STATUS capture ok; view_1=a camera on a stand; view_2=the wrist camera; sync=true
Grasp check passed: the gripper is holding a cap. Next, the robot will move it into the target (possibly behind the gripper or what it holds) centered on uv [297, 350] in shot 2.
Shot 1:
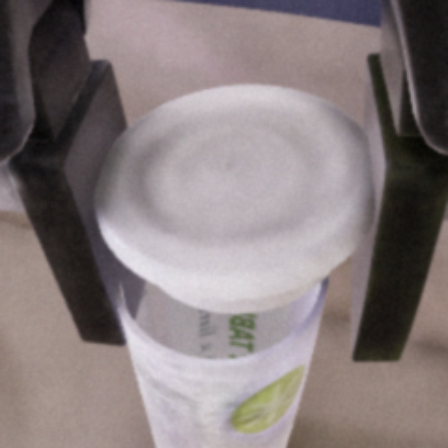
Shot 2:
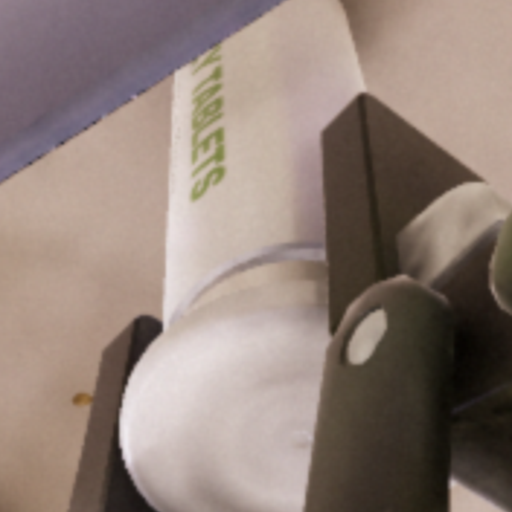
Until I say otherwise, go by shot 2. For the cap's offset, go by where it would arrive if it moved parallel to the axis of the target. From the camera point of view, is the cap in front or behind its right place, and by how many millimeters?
In front, 3.5 mm
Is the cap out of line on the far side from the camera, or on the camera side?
On the camera side, 3.5 mm.
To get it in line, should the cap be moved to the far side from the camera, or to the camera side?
To the far side from the camera, 3.5 mm.
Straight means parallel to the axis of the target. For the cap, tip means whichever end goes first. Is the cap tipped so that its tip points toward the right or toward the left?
Its tip points toward the right.
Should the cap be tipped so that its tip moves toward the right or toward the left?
Its tip should move toward the left.
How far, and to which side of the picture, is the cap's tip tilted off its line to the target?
4° to the right
